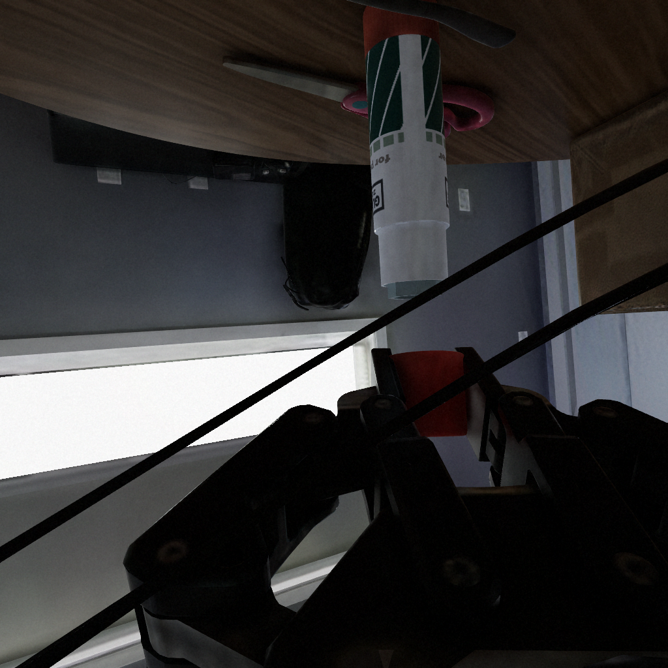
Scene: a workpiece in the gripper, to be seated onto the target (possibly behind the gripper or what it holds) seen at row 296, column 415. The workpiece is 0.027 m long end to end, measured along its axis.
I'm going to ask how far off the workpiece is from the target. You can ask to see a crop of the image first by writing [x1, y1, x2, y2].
[300, 270, 510, 480]
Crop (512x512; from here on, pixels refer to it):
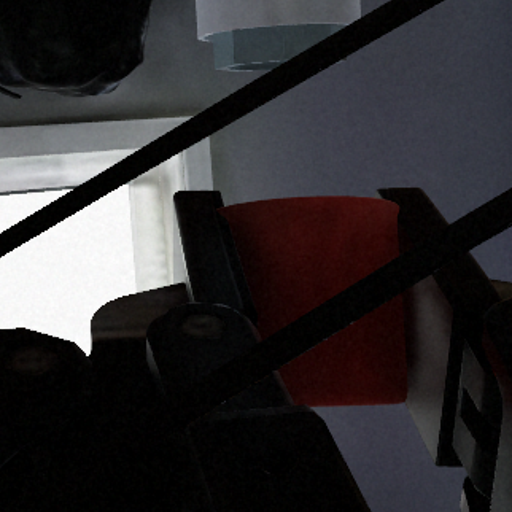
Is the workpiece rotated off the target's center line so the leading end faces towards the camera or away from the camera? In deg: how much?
11 degrees away
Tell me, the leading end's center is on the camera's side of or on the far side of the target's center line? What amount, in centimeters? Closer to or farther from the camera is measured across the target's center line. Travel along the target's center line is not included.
Can't tell exactly from this view: somewhere between 1.60 cm to the camera's side and 0.20 cm to the camera's side. I'd look again from closer, or from another side.
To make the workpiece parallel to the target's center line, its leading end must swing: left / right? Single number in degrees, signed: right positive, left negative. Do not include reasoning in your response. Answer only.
0
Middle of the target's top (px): (280, 65)
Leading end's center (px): (302, 211)
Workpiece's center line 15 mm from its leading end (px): (308, 319)
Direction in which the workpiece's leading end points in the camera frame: [-0.02, -0.98, 0.20]
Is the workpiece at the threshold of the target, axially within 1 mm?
No
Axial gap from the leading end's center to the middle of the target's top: 2.10 cm
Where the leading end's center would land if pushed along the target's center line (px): (294, 61)
